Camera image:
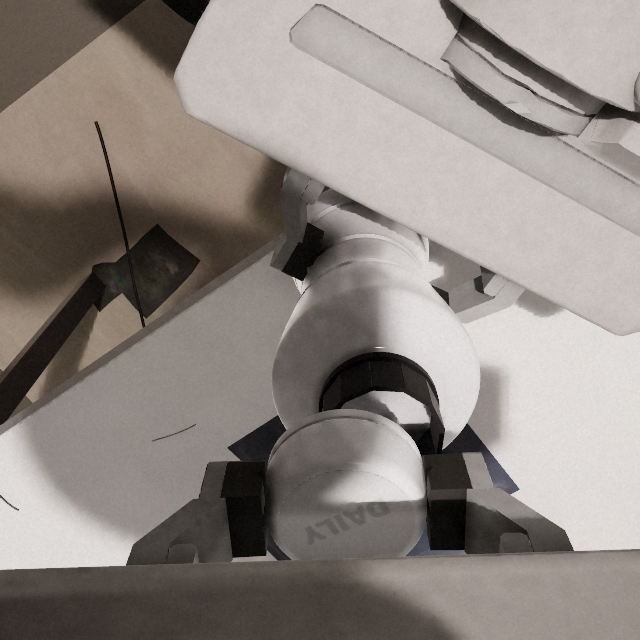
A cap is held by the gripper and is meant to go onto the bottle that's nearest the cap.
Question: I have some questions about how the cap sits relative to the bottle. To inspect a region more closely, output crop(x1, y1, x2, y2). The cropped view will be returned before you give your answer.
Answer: crop(170, 270, 470, 570)
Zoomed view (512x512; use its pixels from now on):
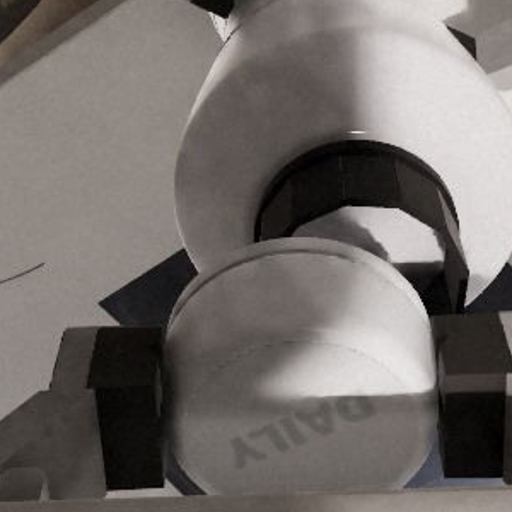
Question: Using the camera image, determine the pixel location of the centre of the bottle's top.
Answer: (363, 290)
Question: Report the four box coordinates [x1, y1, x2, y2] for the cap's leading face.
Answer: [165, 234, 430, 443]
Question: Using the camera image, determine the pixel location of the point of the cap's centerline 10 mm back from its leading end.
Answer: (300, 389)
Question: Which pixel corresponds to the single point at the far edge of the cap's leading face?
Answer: (308, 442)
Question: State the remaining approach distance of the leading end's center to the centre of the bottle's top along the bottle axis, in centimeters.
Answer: 1.44 cm
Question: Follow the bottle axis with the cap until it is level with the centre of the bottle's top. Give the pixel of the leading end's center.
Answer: (296, 291)
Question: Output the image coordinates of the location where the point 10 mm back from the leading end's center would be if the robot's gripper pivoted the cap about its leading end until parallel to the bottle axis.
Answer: (300, 385)
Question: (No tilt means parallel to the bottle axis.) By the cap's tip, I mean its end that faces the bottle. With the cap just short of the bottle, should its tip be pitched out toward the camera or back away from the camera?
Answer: Back away from the camera
